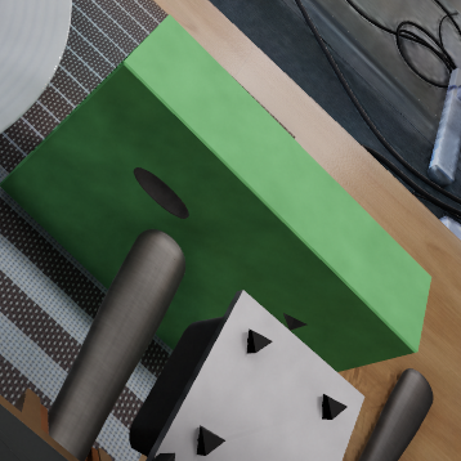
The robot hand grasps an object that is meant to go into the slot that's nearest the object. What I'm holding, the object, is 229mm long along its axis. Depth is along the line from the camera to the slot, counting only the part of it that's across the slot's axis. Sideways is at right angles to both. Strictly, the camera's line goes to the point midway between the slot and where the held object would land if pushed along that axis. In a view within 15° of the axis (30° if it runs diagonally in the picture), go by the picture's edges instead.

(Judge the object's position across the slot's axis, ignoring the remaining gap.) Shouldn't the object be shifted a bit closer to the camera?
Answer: Yes
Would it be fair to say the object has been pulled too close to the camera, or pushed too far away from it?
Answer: pushed
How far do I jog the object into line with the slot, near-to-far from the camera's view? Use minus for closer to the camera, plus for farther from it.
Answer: -3.1 mm
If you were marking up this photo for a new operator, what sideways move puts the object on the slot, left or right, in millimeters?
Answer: Left, 10.8 mm
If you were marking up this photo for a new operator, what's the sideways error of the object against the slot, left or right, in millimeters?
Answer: Right, 10.8 mm
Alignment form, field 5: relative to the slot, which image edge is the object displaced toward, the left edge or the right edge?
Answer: Right edge
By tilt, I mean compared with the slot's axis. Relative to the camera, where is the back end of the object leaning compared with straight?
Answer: Toward the camera
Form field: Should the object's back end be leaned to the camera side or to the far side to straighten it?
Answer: The back end should be leaned 2° to the far side.
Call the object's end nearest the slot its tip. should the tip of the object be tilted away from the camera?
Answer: no
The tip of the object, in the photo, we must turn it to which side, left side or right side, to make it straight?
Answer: right
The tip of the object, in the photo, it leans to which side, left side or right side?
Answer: left
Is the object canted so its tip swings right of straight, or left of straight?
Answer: Left
